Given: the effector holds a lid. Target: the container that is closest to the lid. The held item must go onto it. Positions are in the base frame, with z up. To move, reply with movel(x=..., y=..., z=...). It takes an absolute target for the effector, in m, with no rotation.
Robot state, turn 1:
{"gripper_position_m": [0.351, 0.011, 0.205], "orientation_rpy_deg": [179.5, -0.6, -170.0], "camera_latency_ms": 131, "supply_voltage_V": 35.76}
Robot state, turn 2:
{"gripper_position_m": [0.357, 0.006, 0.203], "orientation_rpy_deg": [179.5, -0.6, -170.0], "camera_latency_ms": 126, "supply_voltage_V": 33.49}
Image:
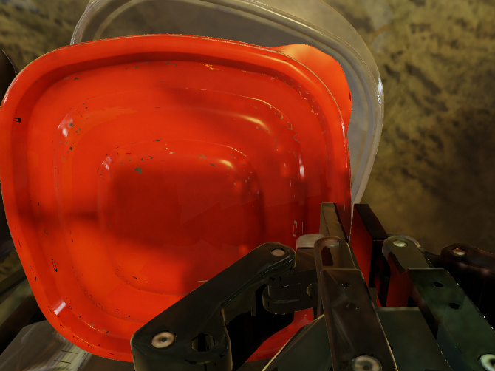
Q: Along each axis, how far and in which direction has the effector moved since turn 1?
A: [0.006, -0.005, -0.002]
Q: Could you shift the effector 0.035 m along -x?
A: movel(x=0.322, y=0.006, z=0.203)
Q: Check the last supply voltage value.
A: 33.49 V
